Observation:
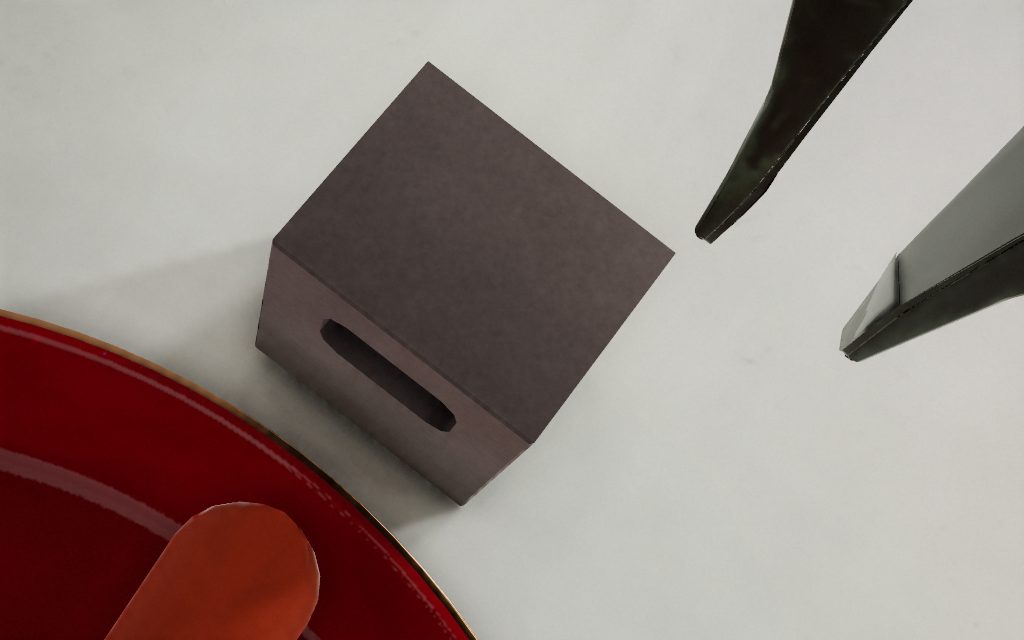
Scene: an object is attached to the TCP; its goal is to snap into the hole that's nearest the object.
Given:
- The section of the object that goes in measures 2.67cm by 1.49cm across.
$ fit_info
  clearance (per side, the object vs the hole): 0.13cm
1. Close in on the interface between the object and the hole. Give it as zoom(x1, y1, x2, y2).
zoom(40, 100, 580, 640)
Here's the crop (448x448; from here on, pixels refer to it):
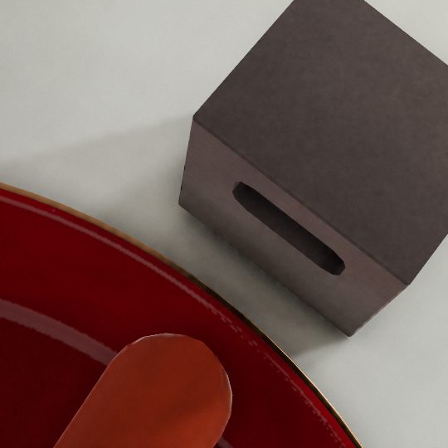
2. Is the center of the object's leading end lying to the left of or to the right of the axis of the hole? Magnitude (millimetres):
1.4 mm right
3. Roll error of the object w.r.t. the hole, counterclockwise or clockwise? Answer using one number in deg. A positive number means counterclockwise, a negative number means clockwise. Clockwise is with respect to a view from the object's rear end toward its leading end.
+2
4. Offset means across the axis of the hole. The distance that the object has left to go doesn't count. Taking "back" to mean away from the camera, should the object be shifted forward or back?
forward
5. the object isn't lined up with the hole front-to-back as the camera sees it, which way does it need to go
forward, toward the camera
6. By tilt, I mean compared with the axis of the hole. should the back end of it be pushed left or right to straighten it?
left
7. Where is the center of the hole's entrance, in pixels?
(288,229)
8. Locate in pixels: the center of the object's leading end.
(201,347)
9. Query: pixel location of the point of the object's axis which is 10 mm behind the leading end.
(174,388)
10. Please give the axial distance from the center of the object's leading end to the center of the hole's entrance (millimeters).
30.1
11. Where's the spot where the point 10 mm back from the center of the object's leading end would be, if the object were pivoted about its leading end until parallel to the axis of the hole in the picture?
(171,385)
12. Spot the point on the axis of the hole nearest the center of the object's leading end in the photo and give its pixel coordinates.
(198,340)
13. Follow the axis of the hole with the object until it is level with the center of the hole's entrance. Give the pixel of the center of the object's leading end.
(290,237)
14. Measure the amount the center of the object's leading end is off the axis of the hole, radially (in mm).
4.6
